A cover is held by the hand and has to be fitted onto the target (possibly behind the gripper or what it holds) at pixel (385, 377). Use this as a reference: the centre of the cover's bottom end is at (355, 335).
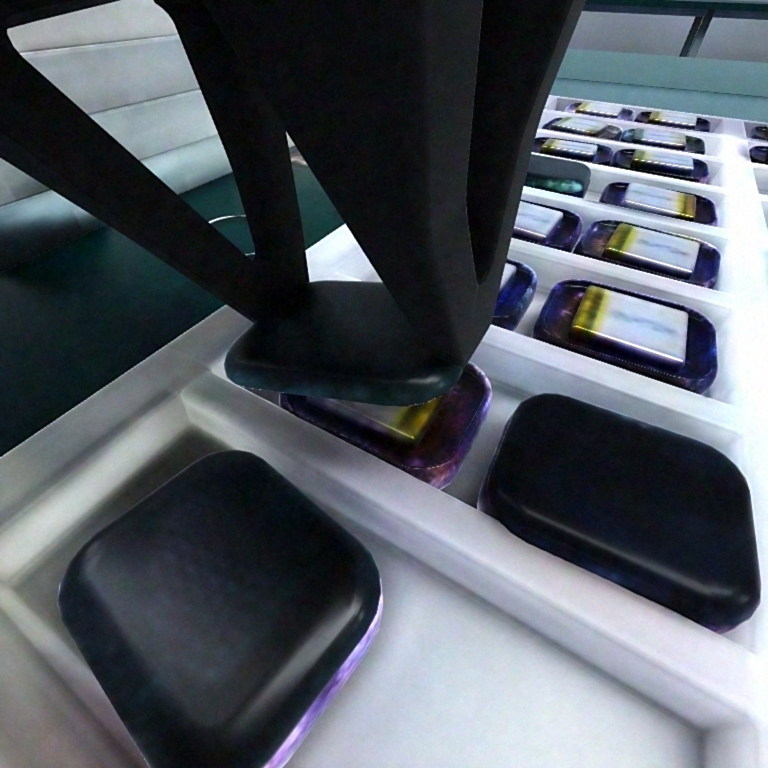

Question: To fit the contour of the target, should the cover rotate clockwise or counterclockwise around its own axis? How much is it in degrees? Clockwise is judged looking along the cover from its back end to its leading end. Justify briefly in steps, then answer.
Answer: Across its leading end, its midline runs from (258, 328) to (471, 343)
Matched to the target, that would run from (271, 317) to (464, 358)
So it's rolled about 12° counterclockwise
Answer: 12 deg clockwise
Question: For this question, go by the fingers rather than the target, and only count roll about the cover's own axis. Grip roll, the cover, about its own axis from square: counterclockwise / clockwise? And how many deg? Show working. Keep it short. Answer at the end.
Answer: Across its leading end, its midline runs from (258, 328) to (471, 343)
Square in the fingers, that would run from (275, 314) to (461, 362)
So it's rolled about 15° counterclockwise
Answer: 15 deg counterclockwise
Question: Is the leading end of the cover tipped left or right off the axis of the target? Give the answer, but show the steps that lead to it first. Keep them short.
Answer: Leading end at (355, 335)
10 mm back along its center line: (346, 289)
If it were straight, that would be at (353, 292)
The difference has a component of 7.4 px left
At about 5.41 px/mm, that's 7.4 / 5.41 = 1.4 mm
Its back end leans asin(1.4 / 10) = 8° that way, so its leading end points right
Answer: Right
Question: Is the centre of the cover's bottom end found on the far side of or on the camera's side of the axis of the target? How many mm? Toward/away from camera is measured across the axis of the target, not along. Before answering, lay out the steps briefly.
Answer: Leading end at (355, 335), target at (385, 377)
Gap along the axis ≈ 17.7 mm
Pushed straight on, it lands at (357, 394)
Its miss has a component of 16.8 px towards the camera
Scale that way ≈ 3.02 px/mm
Offset = 16.8 / 3.02 = 5.6 mm
Answer: 5.6 mm to the camera's side
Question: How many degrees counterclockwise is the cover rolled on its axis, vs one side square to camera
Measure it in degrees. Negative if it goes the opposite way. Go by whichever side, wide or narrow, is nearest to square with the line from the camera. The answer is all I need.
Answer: -27
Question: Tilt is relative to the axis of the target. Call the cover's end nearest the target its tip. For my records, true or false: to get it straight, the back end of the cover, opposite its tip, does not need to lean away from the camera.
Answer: True
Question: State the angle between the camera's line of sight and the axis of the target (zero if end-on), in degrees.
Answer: 45
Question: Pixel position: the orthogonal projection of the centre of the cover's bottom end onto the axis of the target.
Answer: (386, 318)
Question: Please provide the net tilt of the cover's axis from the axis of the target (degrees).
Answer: 10
